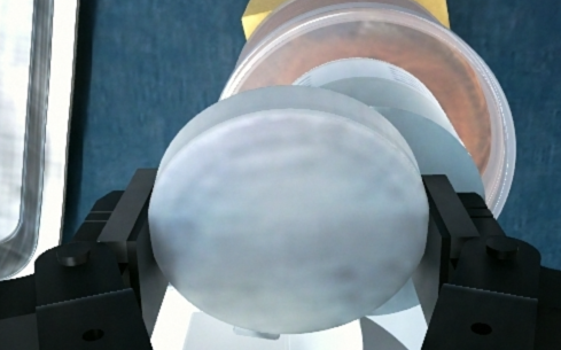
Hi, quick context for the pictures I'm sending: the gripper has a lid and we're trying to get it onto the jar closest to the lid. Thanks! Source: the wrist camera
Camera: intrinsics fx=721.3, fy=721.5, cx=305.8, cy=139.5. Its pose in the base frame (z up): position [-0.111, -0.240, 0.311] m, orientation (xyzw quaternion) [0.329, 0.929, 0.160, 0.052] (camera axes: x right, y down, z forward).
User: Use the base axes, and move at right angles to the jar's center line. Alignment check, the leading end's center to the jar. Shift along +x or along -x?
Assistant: -x
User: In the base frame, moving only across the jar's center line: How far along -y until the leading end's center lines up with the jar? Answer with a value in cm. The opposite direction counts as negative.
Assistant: -1.6
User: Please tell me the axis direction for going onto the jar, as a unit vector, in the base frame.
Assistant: [0.00, 0.00, -1.00]
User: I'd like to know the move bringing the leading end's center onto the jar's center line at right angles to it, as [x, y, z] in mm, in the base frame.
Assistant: [-8.9, 15.6, 0.0]
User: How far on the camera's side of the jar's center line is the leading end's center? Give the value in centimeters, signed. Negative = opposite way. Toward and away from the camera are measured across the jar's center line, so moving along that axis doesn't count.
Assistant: 0.8
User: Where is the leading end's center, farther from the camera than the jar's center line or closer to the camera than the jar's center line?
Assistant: Closer
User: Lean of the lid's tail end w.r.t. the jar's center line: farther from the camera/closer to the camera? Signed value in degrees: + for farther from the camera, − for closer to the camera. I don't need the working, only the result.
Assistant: 12.1
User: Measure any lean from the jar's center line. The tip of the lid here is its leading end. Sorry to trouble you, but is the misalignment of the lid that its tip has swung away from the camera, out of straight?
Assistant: No
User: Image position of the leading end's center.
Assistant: (289, 202)
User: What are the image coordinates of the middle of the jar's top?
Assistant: (370, 217)
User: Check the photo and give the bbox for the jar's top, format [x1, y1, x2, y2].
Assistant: [253, 105, 486, 317]
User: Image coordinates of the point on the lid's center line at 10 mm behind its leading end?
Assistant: (289, 234)
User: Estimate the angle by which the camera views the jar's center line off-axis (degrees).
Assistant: 26.0
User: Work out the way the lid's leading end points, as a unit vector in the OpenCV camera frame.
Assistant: [-0.03, -0.52, 0.85]
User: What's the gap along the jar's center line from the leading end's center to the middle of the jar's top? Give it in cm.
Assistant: 0.7 cm
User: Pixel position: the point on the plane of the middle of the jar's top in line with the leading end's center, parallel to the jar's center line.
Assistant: (289, 188)
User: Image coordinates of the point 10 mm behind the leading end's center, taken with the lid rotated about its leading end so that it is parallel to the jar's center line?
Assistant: (288, 225)
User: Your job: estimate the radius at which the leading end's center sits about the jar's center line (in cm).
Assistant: 1.8
